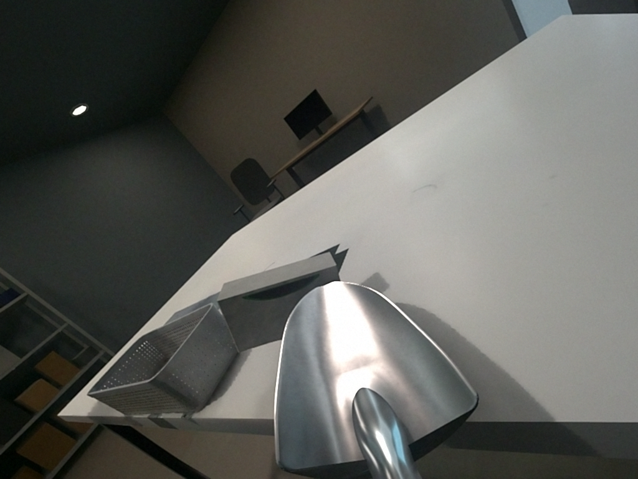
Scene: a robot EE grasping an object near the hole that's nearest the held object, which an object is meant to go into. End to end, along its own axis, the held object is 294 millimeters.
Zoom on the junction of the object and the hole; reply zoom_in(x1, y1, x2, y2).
zoom_in(120, 169, 430, 479)
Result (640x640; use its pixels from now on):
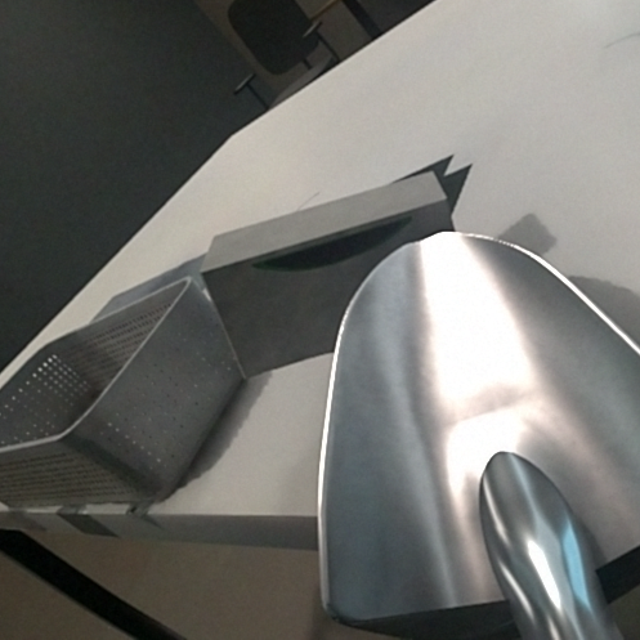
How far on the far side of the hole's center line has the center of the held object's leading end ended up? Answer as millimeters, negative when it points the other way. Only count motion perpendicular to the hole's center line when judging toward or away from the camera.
-4
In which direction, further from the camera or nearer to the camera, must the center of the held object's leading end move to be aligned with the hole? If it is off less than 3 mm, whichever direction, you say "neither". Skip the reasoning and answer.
Further
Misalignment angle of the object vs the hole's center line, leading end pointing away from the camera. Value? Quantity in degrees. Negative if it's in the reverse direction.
-1.5
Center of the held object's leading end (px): x=423, y=239
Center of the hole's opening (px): x=335, y=251
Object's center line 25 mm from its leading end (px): x=435, y=273
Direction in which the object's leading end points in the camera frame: [-0.15, -0.30, 0.94]
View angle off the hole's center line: 26.2 degrees
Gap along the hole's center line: 14 mm
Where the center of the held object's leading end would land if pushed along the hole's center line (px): x=417, y=224
